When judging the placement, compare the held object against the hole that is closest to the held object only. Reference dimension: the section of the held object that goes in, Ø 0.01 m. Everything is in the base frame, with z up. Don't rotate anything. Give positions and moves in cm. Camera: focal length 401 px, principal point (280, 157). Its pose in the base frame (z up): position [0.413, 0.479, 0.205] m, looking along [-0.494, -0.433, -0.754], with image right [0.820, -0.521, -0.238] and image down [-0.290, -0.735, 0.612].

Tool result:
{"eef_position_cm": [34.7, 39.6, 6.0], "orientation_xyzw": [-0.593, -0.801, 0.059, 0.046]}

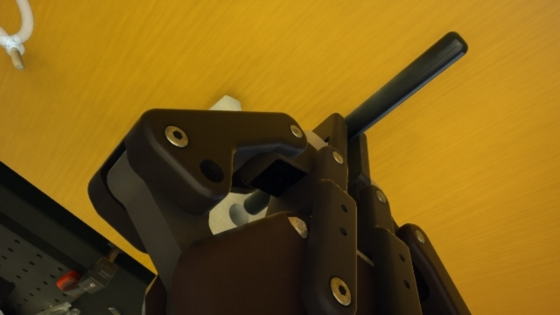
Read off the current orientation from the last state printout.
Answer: [-0.593, -0.801, 0.059, 0.046]
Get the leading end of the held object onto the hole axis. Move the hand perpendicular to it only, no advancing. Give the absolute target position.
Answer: [34.7, 39.7, 6.3]
